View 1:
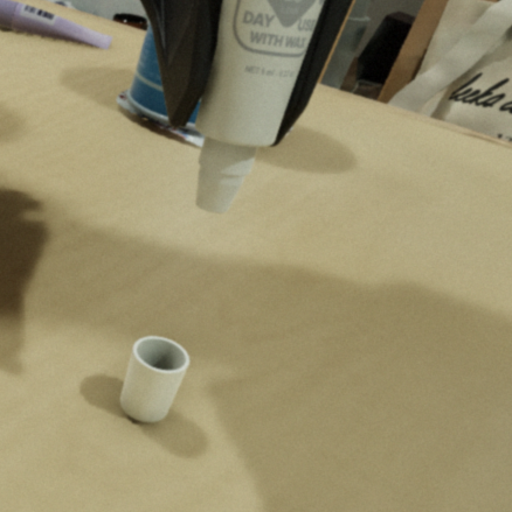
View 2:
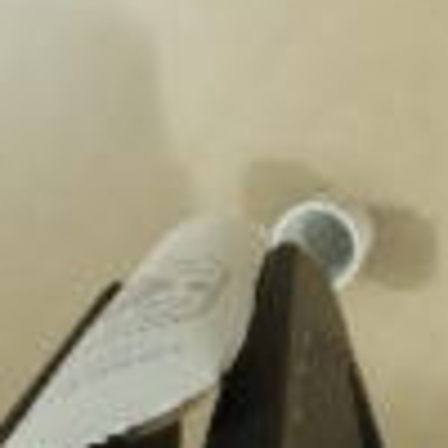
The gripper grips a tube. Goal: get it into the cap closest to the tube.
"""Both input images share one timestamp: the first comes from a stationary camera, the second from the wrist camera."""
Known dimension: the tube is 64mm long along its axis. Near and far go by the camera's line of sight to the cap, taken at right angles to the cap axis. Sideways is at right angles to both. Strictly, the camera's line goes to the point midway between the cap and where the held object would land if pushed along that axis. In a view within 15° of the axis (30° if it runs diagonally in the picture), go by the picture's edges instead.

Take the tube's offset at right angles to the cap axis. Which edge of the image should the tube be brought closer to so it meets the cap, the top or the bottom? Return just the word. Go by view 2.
bottom
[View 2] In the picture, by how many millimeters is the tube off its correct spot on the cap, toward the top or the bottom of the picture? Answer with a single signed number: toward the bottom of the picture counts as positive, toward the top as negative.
-7.0 mm
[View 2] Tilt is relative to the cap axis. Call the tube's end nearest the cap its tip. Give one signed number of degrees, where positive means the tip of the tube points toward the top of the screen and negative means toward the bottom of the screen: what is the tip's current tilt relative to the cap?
6
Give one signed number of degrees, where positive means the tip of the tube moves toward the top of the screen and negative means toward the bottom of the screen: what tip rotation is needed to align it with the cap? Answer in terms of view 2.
-6
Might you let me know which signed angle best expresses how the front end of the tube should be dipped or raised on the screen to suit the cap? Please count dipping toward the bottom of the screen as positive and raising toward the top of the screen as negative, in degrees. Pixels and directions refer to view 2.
+6°
